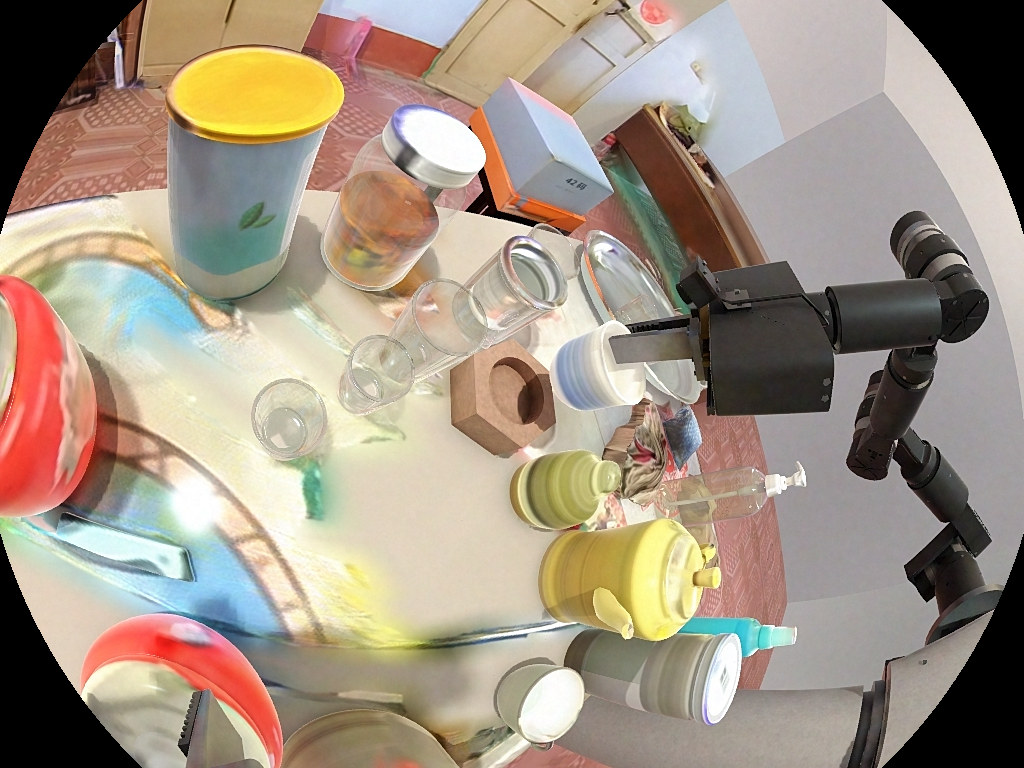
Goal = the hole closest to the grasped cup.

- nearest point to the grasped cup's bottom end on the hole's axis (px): (553, 373)
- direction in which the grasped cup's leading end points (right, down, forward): [-0.67, 0.23, 0.70]
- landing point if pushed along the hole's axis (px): (529, 395)
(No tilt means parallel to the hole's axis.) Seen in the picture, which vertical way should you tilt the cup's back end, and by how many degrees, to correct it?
Up, 5°
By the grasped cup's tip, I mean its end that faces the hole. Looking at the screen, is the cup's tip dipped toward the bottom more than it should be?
No
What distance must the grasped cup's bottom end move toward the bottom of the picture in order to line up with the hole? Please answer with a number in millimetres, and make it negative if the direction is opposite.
-8.7
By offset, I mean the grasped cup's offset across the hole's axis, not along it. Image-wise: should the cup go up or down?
Up
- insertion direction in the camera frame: [-0.62, 0.31, 0.72]
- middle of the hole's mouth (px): (517, 390)
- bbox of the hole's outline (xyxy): [488, 357, 543, 424]
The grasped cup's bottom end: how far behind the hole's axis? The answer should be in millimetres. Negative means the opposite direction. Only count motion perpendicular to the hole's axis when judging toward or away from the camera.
+9.9
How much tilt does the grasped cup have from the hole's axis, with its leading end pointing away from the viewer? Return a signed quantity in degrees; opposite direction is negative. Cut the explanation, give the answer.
-1
